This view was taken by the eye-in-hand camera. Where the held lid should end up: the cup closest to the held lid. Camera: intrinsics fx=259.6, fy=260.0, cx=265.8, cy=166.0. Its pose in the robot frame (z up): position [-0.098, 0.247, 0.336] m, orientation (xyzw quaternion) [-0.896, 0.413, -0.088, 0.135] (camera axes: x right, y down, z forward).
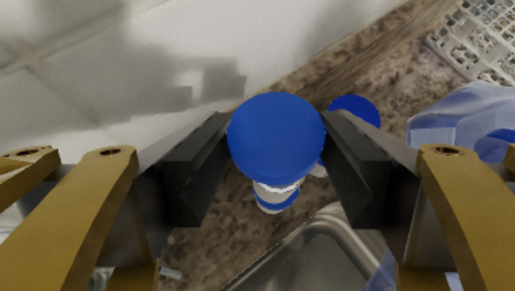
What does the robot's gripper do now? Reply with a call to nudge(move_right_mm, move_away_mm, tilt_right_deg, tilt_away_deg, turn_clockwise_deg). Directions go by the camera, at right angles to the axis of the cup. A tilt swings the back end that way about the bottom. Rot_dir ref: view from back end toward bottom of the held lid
nudge(5.5, 13.1, 6, -4, 0)
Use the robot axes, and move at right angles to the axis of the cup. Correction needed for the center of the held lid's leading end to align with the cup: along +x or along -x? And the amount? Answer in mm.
14 mm +x
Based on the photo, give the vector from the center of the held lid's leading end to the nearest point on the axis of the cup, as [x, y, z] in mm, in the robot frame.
[14.2, 0.8, 0.0]
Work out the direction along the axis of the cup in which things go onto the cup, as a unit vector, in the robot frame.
[0.00, 0.00, -1.00]
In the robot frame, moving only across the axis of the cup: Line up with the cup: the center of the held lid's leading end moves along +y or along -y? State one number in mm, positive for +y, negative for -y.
+1
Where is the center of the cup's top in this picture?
[278, 166]
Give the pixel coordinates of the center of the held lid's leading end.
[275, 141]
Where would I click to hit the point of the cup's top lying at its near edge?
[272, 190]
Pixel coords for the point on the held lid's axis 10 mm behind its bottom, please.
[275, 131]
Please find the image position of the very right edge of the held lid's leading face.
[321, 151]
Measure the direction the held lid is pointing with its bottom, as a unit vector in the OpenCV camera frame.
[0.03, 0.40, 0.92]
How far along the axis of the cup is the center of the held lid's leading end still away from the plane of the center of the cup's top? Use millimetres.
Can't tell exactly at this size: probably 62 to 83 mm. A closer look would help.
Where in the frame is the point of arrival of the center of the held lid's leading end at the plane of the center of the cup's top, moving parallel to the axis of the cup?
[267, 180]
